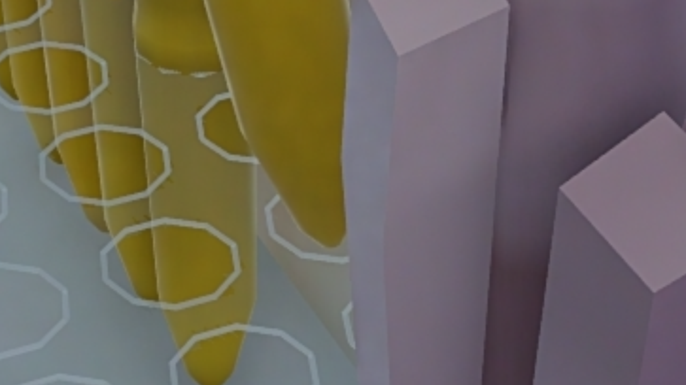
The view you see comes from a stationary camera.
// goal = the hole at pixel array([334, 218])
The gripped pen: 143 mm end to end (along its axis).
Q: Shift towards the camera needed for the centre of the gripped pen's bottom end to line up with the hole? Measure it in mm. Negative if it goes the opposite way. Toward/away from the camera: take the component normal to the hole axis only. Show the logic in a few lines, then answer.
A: Bottom at (332, 240), hole at (334, 218)
Gap along the axis ≈ 2.7 mm
Pushed straight in, it lands at (332, 263)
Its miss has a component of 44.3 px towards the camera
Scale that way ≈ 6.95 px/mm
Offset = 44.3 / 6.95 = 6.4 mm
Final answer: -6.4
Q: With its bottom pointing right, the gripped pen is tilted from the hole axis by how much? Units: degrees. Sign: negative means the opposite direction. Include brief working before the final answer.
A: Bottom at (332, 240)
20 mm back along its center line: (288, 61)
If it were straight, that would be at (331, 58)
The difference has a component of 42.5 px left
At about 11.81 px/mm, that's 42.5 / 11.81 = 3.6 mm
Its rear end leans asin(3.6 / 20) = 10° that way, so its bottom points right
Final answer: 10
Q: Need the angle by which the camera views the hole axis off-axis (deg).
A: 51°
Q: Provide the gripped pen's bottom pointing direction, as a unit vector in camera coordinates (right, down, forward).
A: [0.20, 0.79, 0.57]
